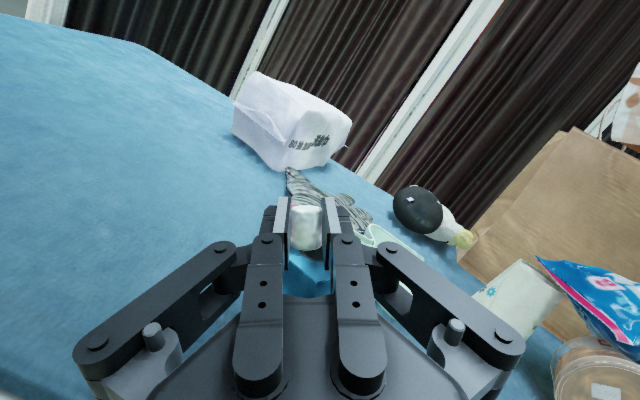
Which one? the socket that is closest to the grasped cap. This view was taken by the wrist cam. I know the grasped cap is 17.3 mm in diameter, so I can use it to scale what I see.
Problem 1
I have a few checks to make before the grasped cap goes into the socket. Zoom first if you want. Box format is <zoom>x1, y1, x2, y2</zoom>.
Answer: <zoom>250, 180, 350, 280</zoom>
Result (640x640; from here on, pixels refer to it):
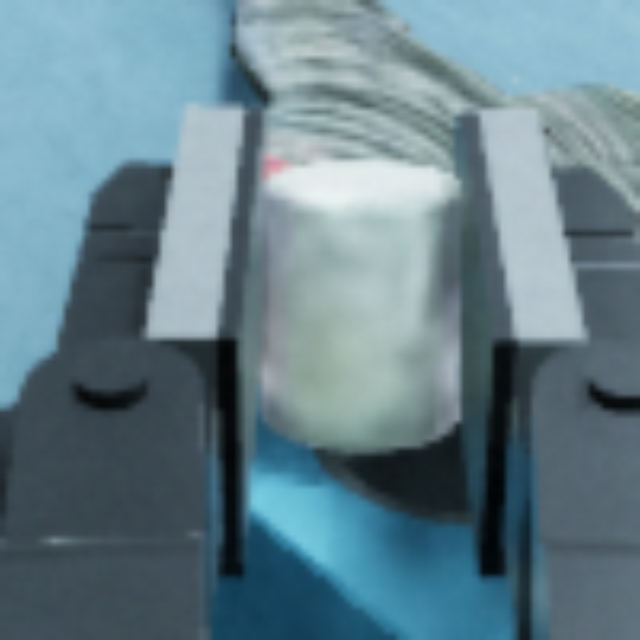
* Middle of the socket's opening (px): [438, 462]
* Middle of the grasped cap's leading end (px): [359, 420]
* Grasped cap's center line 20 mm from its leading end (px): [364, 197]
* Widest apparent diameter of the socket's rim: 206 px
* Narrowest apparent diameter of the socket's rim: 90 px
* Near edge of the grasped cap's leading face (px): [349, 455]
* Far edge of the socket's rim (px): [444, 419]
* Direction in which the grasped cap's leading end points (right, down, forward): [-0.03, 0.98, 0.18]
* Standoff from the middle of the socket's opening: 2.8 mm
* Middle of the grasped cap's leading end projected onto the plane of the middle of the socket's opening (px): [354, 449]
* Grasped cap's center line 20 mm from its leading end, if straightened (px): [399, 207]

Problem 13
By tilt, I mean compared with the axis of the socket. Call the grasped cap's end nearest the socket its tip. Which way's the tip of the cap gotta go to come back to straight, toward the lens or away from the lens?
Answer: Away

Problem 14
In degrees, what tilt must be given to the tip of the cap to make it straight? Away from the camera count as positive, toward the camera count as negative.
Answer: +5°

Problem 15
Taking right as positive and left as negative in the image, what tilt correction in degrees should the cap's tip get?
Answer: -9°

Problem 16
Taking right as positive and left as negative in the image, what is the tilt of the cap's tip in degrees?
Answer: 9°

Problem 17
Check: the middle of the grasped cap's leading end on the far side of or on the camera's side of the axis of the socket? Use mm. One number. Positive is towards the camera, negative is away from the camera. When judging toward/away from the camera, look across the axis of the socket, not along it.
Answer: +0.7

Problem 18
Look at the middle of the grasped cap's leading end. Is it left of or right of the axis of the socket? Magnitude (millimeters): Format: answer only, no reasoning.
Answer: Left, 7.5 mm

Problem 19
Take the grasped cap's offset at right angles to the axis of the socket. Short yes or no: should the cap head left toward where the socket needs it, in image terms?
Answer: No
